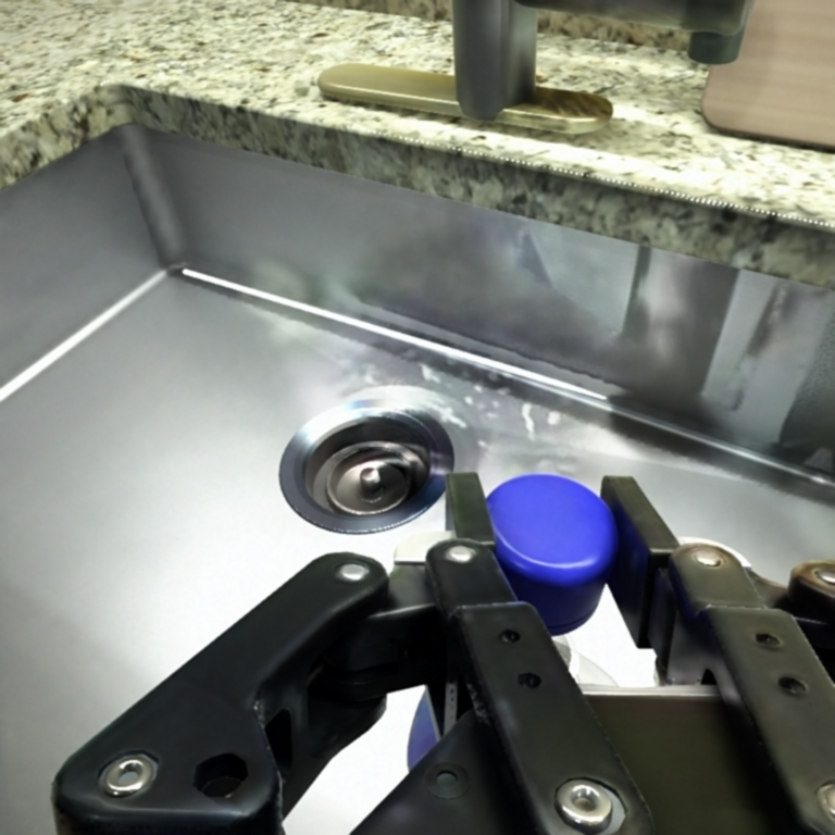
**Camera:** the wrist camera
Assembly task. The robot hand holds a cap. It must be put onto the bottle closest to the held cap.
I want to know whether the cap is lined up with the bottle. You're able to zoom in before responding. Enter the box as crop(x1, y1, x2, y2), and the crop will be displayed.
crop(390, 460, 730, 800)
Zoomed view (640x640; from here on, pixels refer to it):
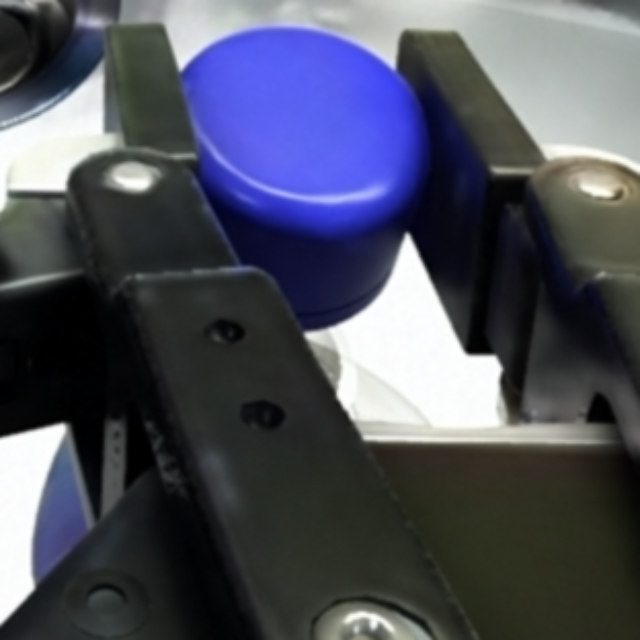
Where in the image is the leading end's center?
(274, 225)
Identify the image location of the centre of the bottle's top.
(262, 364)
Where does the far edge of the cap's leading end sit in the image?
(280, 131)
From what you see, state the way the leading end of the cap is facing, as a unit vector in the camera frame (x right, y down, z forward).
[-0.03, 0.73, 0.68]
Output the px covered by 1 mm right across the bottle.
7.4
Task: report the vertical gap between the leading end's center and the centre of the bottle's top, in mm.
32
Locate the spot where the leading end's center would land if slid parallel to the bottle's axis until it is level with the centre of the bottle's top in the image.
(264, 345)
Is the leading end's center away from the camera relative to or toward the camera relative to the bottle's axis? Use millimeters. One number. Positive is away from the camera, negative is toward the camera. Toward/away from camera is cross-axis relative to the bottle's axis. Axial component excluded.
+3
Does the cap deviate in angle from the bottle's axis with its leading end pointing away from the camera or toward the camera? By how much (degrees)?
4.4° toward
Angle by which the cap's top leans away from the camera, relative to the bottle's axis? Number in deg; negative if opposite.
+4.4
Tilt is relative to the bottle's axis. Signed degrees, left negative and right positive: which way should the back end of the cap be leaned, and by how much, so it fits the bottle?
-5.2°
